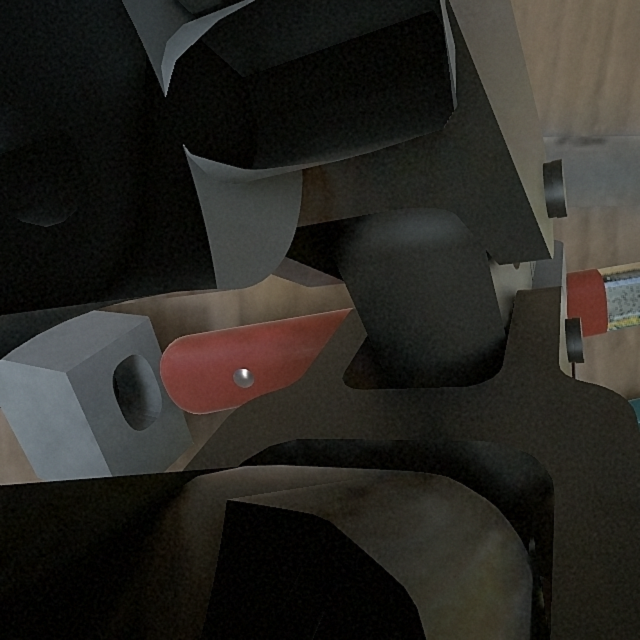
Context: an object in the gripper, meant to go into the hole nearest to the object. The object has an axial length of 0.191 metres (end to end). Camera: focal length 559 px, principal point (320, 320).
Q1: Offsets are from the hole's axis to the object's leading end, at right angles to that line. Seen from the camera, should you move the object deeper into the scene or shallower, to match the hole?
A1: Deeper
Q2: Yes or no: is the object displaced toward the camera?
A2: Yes
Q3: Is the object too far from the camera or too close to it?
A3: Too close to the camera, by 3 mm.
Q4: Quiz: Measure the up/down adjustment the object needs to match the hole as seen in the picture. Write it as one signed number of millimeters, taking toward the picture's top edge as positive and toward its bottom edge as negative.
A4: -4 mm
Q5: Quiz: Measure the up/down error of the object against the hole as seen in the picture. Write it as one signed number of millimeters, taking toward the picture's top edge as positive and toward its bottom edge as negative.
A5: +4 mm
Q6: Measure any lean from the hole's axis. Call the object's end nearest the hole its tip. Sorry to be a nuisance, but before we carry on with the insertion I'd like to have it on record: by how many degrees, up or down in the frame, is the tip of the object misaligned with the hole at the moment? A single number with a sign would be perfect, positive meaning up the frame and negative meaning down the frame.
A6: -19°
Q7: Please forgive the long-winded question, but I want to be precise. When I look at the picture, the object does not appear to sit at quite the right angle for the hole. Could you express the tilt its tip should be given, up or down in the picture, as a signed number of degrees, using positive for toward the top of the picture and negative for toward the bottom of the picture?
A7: +19°
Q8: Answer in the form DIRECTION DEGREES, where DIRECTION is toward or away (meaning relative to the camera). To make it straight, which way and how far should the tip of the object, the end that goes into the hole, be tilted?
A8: away 14
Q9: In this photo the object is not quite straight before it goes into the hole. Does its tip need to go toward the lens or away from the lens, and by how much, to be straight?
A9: Away from the lens, 14°
